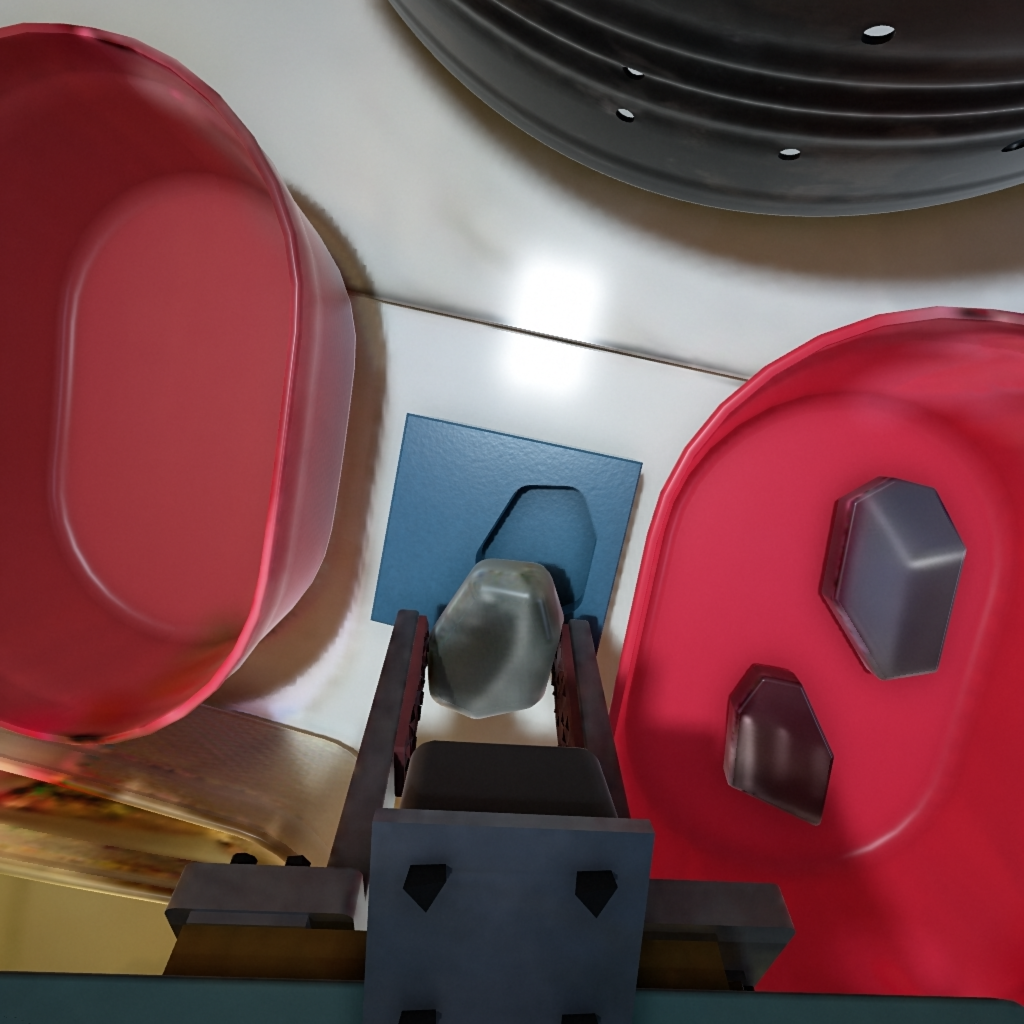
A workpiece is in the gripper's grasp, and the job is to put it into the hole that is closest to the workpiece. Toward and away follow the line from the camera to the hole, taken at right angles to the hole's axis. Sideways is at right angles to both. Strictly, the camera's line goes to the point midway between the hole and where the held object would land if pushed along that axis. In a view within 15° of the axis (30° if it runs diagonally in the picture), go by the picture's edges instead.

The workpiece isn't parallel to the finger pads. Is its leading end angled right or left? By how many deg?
13° right
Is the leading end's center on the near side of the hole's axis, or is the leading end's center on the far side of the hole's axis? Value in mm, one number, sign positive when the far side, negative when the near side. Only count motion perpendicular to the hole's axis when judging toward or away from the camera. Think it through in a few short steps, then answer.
Leading end at (500, 621), hole at (533, 556)
Gap along the axis ≈ 15.9 mm
Pushed straight in, it lands at (508, 605)
Its miss has a component of 55.2 px to the far side
Scale that way ≈ 3.18 px/mm
Offset = 55.2 / 3.18 = 17.4 mm
Answer: 17.4
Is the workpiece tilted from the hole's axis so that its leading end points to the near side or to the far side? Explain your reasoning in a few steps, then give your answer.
If it were straight, the workpiece would be seen about 20° from end-on
It's seen about 33° from end-on
Its tail end leans 33 - 20 = 13° to the far side, so its leading end points to the near side
Answer: near side
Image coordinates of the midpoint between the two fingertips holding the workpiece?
(491, 641)
